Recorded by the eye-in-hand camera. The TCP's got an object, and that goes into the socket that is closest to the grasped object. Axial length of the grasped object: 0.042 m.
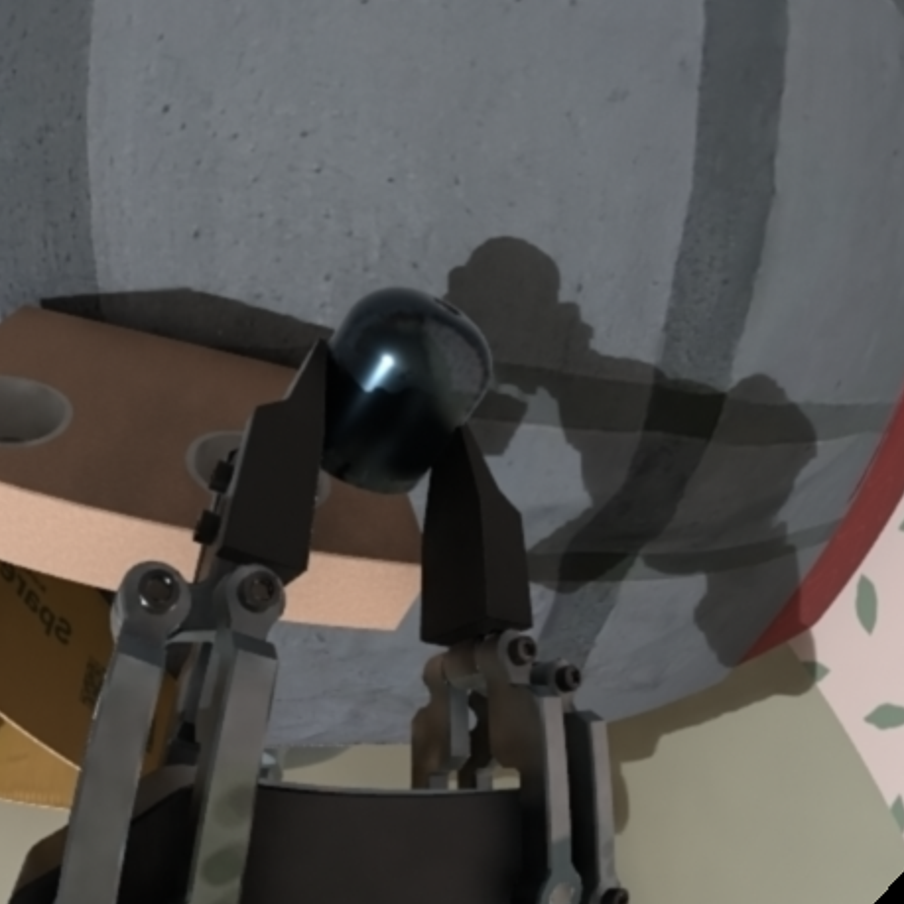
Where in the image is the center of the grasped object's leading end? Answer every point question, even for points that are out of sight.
x=354, y=446
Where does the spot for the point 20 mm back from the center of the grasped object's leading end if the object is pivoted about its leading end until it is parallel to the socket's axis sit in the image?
x=382, y=377
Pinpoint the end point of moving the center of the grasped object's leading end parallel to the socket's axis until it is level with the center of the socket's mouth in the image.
x=329, y=510
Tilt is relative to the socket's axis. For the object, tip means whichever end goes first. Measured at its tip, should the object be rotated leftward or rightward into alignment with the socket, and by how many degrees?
Rightward, 10°
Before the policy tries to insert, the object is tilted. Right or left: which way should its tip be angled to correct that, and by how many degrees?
Right, 10 degrees
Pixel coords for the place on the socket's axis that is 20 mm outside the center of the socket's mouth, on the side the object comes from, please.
x=276, y=409
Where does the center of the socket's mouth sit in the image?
x=259, y=468
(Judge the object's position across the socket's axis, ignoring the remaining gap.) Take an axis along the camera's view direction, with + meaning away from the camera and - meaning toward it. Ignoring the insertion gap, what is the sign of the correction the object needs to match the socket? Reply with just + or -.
+
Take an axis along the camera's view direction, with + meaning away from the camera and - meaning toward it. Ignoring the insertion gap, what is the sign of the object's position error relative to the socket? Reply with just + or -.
-
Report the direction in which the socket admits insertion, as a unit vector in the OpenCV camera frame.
[-0.34, 0.84, 0.42]
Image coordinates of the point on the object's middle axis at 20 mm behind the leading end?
x=396, y=384
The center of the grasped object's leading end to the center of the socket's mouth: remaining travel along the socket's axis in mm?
21.7 mm
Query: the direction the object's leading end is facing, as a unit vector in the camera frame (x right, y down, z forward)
[-0.50, 0.76, 0.43]
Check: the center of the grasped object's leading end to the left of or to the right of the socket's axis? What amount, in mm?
22.2 mm right
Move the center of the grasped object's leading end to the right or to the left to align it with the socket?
left
